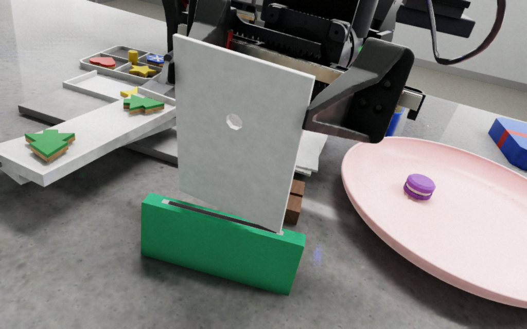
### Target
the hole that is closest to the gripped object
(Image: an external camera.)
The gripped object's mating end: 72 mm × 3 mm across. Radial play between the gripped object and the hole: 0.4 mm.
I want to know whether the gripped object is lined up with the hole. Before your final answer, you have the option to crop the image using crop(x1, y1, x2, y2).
crop(80, 30, 340, 290)
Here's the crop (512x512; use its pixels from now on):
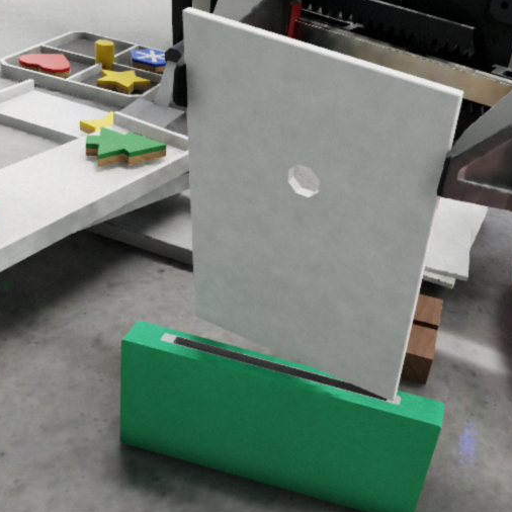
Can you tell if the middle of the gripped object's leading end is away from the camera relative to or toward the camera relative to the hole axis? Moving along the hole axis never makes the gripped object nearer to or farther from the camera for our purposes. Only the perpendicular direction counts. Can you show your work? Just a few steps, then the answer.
Bottom at (292, 354), hole at (279, 368)
Gap along the axis ≈ 7.0 mm
Pushed straight in, it lands at (289, 371)
Its miss has a component of 1.9 px toward the camera
Scale that way ≈ 2.0 px/mm
Offset = 1.9 / 2.0 = 1.0 mm
Answer: toward
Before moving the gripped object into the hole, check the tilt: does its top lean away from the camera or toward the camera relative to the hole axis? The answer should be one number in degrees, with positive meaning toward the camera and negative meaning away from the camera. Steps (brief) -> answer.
If it were straight, the gripped object would be seen about 51° from end-on
It's seen about 43° from end-on
Its top leans 51 - 43 = 8° toward the camera, so its bottom points away from the camera
Answer: +8
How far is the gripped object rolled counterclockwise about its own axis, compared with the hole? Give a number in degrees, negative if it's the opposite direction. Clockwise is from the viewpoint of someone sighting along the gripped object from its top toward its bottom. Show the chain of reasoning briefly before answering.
Across its bottom, its midline runs from (198, 314) to (393, 398)
Matched to the hole, that would run from (186, 329) to (400, 381)
So it's rolled about 12° clockwise
Answer: -12
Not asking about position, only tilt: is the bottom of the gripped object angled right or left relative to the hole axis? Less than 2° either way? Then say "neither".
right
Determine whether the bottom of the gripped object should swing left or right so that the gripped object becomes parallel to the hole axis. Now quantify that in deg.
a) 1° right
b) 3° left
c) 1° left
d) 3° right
b
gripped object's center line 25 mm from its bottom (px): (296, 298)
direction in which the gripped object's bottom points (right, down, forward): [-0.11, 0.76, 0.64]
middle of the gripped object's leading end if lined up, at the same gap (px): (282, 351)
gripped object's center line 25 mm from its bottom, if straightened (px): (302, 291)
